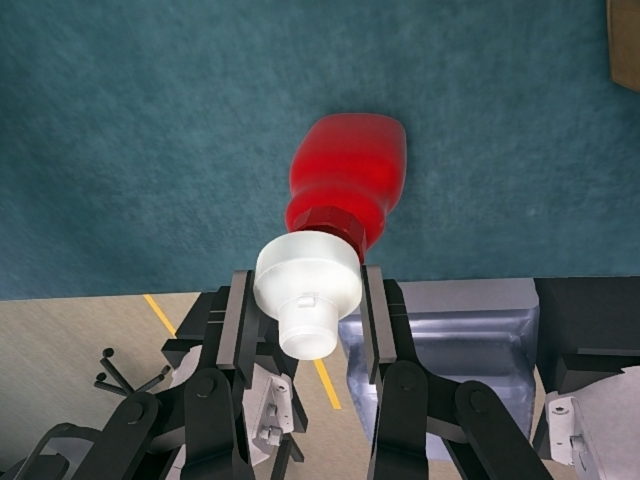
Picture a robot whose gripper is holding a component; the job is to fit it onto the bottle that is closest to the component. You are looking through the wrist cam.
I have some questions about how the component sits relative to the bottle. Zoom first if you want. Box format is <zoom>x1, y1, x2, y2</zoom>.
<zoom>150, 170, 420, 440</zoom>
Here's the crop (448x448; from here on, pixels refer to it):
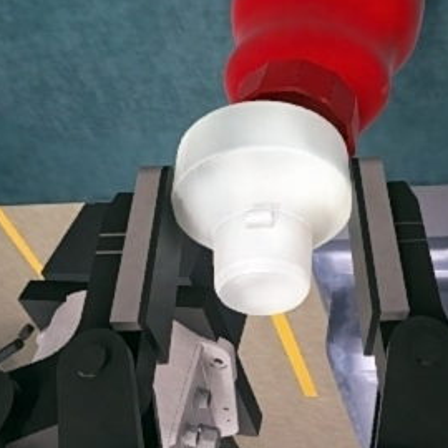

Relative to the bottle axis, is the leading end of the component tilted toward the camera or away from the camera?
Toward

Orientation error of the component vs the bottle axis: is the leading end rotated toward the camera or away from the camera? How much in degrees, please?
Toward, 4.5 degrees

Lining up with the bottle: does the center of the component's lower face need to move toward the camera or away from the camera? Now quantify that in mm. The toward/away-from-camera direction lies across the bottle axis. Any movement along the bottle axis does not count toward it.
Away, 3.3 mm

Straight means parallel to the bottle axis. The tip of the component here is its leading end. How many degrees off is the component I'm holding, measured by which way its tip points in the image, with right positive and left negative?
-13.5°
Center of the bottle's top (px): (289, 141)
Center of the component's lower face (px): (262, 161)
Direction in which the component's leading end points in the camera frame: [-0.02, -0.70, 0.72]
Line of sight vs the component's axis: 48.8 degrees
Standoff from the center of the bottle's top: 14.2 mm
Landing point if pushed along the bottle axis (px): (274, 126)
